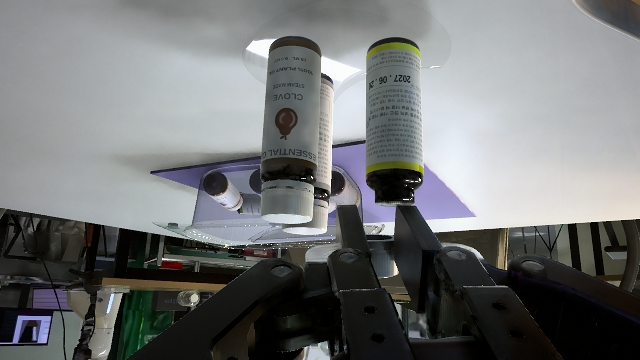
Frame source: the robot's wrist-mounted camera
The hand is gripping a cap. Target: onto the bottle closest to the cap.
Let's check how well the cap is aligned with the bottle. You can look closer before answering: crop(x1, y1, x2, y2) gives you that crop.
crop(290, 150, 460, 320)
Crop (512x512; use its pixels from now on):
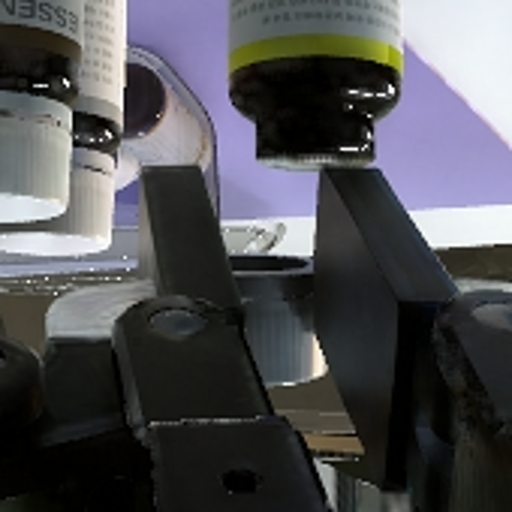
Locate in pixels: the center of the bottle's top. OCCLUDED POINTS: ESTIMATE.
(314, 159)
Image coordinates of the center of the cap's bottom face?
(245, 262)
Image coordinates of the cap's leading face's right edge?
(329, 264)
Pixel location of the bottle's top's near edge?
(316, 145)
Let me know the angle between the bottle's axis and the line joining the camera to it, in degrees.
77°
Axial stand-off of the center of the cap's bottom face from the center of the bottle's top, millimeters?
15 mm
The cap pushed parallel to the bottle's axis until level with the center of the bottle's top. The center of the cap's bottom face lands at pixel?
(245, 149)
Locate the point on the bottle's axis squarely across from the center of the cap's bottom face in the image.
(315, 270)
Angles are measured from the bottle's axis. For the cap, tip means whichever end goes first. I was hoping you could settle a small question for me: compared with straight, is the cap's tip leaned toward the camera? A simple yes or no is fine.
Yes
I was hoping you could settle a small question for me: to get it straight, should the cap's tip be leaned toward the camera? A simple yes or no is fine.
No
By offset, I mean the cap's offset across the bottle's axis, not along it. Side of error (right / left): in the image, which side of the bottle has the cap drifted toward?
Left
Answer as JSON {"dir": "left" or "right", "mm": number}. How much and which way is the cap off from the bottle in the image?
{"dir": "left", "mm": 9}
